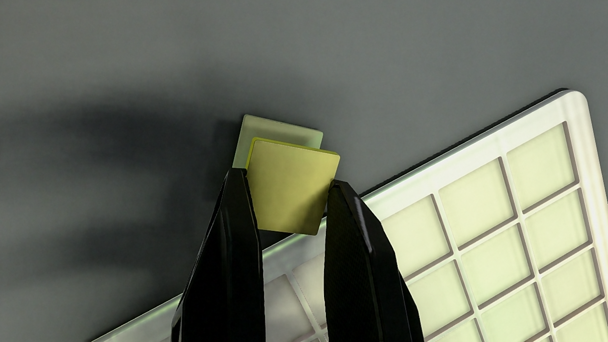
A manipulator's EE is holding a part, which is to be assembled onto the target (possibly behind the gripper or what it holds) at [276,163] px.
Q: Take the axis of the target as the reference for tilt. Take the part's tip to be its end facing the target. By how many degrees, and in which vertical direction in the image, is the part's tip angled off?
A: 5.2° up
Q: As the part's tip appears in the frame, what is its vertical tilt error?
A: Tip tilted up
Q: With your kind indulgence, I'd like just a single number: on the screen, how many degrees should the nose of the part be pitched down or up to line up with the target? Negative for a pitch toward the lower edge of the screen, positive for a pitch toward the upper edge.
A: -5.2°
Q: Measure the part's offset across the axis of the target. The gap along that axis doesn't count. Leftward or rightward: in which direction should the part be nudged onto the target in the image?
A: Rightward
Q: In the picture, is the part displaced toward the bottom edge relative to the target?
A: Yes
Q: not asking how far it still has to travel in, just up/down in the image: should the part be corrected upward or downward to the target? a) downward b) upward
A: b
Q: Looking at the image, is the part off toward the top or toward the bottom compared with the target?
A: It's off toward the bottom of the image.
